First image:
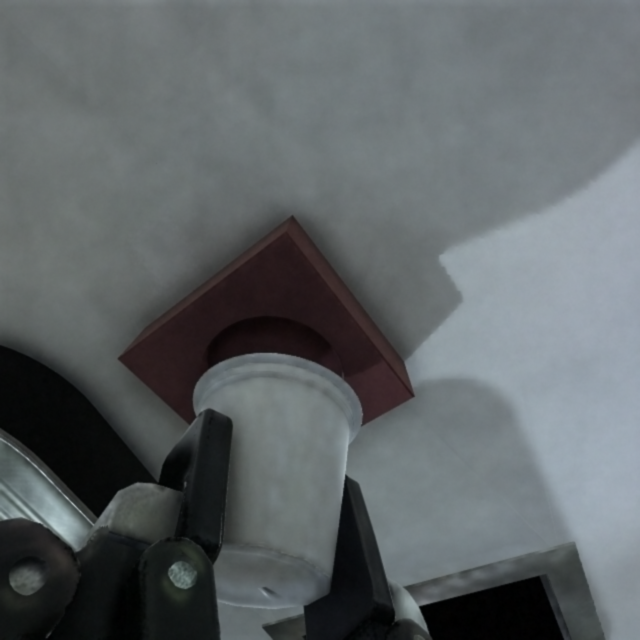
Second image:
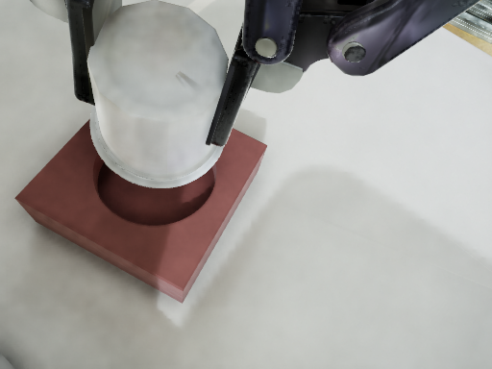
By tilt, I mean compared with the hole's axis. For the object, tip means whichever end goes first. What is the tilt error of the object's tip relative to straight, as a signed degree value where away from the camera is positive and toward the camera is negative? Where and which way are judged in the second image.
+14°

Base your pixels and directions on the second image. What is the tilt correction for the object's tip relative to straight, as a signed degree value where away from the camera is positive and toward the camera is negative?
-14°

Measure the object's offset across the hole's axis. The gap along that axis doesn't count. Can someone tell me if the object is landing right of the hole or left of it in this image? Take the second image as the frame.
It's landing right of it.

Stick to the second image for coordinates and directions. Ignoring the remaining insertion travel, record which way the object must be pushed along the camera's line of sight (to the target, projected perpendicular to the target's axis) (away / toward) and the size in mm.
Toward, 6.1 mm
